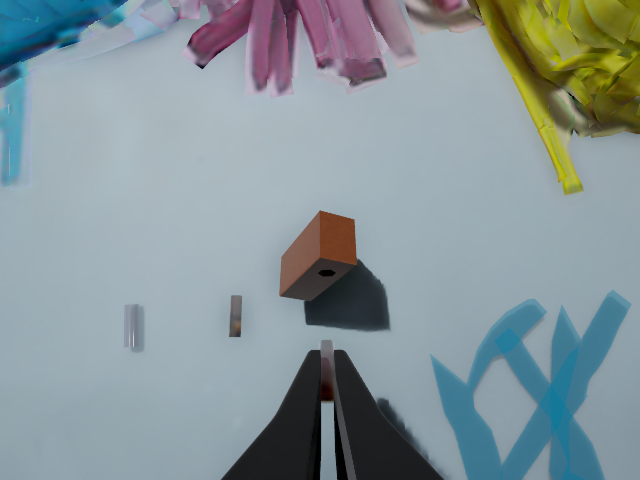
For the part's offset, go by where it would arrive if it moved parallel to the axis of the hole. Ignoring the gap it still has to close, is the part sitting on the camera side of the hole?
No
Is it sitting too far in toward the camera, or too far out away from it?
Too far out away from it
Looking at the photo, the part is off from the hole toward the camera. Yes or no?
No
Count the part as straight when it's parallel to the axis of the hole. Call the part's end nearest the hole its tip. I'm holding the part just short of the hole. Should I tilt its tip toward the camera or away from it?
Toward the camera.
